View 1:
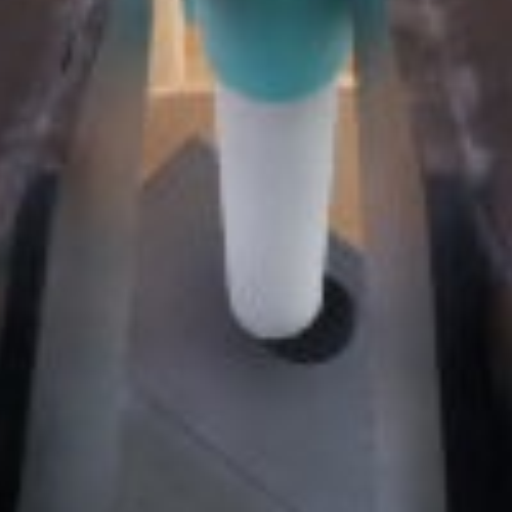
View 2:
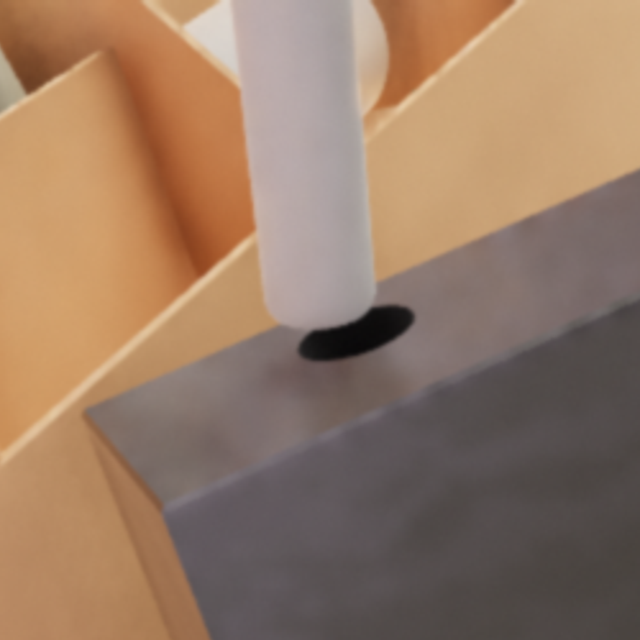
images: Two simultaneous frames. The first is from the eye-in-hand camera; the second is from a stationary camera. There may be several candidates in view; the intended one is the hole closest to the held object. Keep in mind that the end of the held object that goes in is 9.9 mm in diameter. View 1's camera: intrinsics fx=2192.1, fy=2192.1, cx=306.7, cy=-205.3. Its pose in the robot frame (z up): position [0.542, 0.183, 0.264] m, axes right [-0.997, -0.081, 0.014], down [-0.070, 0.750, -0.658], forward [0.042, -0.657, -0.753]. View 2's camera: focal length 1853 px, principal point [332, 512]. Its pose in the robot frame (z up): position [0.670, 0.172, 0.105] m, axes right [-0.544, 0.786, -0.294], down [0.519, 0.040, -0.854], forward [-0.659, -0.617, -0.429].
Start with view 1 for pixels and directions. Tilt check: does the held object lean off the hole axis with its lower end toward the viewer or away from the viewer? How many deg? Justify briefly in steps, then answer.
Lower end at [275, 295]
50 mm back along its center line: [275, 154]
If it were straight, that would be at [277, 29]
The difference has a component of 115.7 px toward the viewer
At about 9.38 px/mm, that's 115.7 / 9.38 = 12.3 mm
Its rear end leans asin(12.3 / 50) = 14° that way, so its lower end points away from the viewer
Final answer: away, 14°
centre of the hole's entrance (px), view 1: [306, 317]
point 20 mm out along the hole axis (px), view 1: [308, 224]
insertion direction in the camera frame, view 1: [-0.01, 0.66, 0.75]
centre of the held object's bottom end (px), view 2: [321, 308]
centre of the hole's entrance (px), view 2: [355, 332]
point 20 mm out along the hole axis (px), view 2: [289, 127]
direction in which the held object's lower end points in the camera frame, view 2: [0.08, 0.83, 0.56]
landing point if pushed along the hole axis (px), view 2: [334, 349]
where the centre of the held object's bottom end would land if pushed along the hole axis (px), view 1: [275, 313]
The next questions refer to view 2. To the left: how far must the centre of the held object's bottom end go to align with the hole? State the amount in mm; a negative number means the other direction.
-2.3
